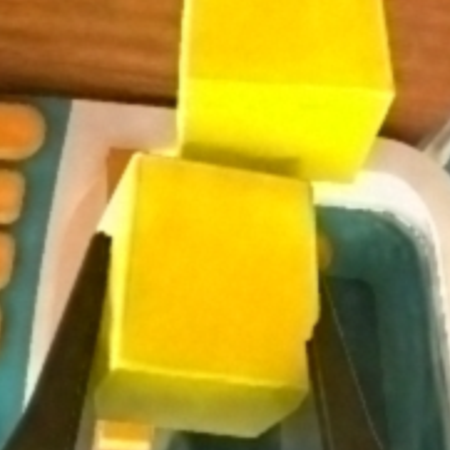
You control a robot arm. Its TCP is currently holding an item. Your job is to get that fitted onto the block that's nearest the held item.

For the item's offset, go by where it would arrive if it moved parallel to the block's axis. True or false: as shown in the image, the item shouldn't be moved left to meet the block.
True
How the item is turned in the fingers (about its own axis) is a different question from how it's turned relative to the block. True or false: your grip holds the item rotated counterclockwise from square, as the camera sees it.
False
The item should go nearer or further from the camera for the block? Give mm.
Nearer, 16.1 mm.
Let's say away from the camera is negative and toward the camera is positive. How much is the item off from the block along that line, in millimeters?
-16.1 mm
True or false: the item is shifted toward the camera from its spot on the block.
False
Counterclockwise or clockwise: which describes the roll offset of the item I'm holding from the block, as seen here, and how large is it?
Clockwise, 12°.
